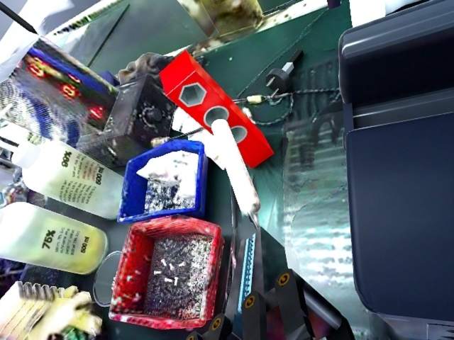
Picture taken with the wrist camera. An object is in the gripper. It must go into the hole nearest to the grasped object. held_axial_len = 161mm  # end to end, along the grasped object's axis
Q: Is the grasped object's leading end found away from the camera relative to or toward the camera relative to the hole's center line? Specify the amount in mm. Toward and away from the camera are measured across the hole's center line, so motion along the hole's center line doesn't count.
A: 2.7 mm away
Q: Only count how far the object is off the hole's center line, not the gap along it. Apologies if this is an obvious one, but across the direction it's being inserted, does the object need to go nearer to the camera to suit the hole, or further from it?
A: nearer
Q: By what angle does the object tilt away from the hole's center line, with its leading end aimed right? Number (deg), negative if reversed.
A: 2
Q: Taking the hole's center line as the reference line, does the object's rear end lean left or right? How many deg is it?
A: 2° left
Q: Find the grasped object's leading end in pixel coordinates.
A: (218, 124)
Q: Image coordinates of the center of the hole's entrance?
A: (216, 117)
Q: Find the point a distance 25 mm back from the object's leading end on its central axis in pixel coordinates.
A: (225, 140)
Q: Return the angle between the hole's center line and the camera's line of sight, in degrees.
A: 41
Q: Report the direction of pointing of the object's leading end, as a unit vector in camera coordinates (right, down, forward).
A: [-0.27, -0.72, 0.64]
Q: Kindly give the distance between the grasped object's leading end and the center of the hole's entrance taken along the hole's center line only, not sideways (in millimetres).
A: 7.8
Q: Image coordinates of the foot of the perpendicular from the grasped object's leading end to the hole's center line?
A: (218, 122)
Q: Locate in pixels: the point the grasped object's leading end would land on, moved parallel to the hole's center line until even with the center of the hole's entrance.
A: (216, 119)
